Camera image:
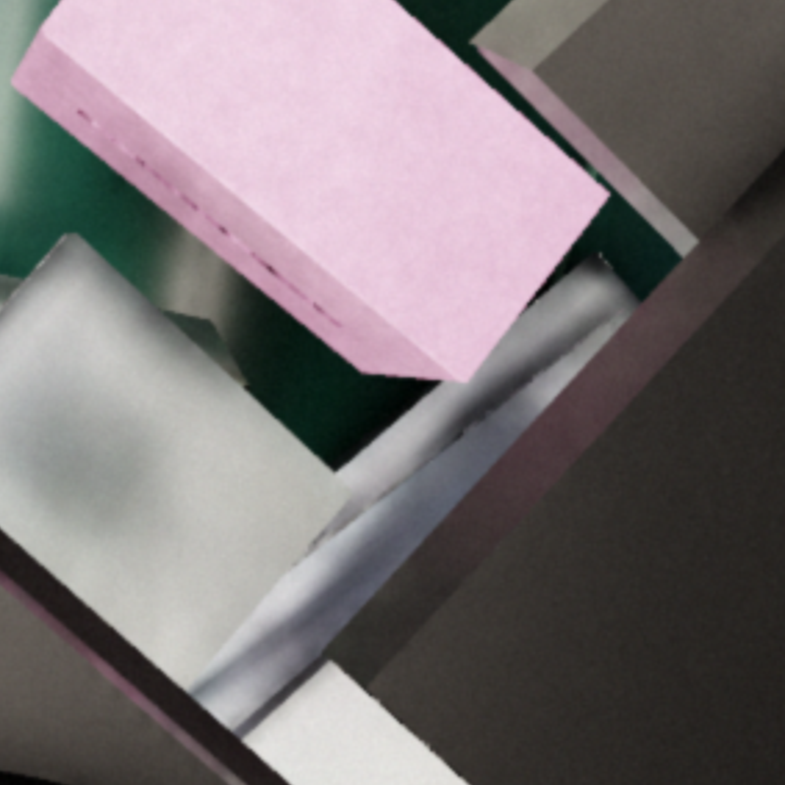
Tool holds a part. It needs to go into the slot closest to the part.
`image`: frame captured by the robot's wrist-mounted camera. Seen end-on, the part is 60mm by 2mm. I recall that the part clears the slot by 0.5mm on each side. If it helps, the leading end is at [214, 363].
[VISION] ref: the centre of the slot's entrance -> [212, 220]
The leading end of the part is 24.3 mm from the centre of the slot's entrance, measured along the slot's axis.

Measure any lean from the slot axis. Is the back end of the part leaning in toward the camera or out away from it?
toward
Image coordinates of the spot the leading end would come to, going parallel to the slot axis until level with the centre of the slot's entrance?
[311, 235]
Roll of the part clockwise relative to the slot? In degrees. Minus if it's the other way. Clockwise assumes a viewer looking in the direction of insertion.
-1
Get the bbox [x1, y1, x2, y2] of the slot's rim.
[76, 108, 343, 326]
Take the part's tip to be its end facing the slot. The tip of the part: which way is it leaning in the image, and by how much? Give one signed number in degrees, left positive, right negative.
-4°
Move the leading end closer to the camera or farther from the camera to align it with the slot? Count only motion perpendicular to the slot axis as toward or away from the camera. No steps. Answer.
farther
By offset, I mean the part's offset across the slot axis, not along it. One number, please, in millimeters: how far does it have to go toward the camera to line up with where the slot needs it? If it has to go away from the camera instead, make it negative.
-27 mm
